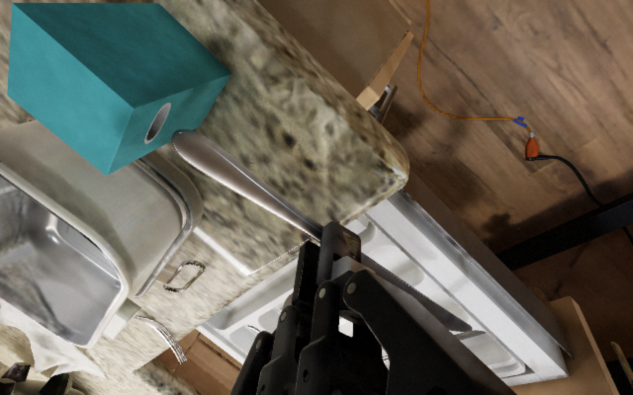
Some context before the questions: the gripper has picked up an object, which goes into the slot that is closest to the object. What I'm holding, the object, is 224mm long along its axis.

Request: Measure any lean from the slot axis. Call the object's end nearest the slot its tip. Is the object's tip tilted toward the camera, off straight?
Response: Yes.
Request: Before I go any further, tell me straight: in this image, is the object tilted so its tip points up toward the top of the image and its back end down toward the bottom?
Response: No
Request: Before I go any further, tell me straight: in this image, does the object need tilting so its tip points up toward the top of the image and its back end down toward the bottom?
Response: Yes
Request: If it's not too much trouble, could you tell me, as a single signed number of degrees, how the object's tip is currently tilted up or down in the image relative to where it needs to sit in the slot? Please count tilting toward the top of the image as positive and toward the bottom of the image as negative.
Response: -7.7°
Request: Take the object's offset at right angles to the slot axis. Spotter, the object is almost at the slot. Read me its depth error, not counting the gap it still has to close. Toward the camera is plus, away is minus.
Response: -8 mm
